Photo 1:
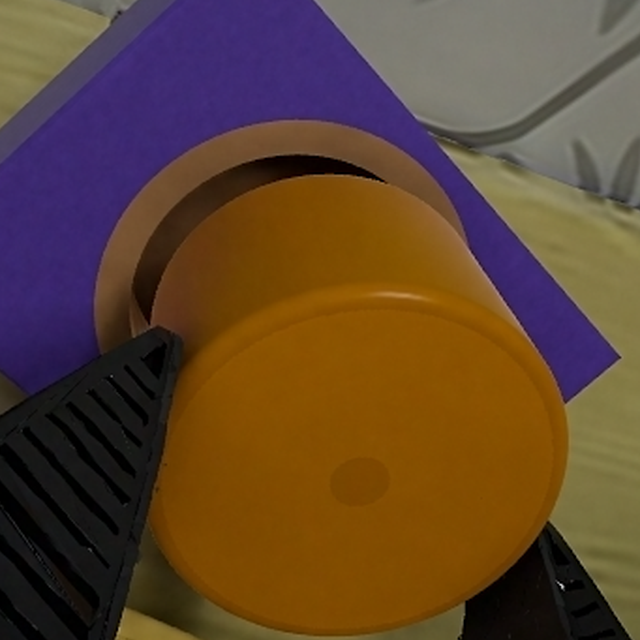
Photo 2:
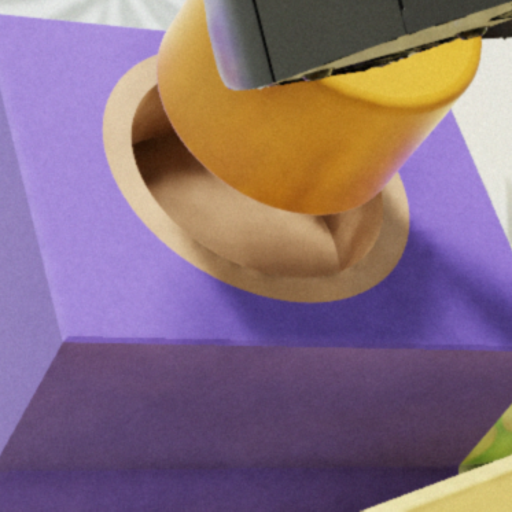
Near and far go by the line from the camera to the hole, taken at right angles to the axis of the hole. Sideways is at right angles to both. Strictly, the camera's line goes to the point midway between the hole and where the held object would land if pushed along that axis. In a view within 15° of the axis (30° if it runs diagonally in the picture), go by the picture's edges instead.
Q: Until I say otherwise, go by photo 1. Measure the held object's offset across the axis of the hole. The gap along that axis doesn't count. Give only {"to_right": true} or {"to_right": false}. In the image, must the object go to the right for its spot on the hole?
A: {"to_right": false}
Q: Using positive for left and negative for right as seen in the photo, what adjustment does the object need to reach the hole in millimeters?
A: +3.3 mm
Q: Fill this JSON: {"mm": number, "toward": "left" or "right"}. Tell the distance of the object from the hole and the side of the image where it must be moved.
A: {"mm": 3.3, "toward": "left"}
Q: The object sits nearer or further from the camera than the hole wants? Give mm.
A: Nearer, 2.7 mm.
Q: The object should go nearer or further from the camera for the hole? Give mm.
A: Further, 2.7 mm.
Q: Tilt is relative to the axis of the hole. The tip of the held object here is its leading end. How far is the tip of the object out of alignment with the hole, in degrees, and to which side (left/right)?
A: 5 degrees, right
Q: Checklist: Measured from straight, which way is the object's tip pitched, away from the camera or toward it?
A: The tip is pitched 2° toward the camera.
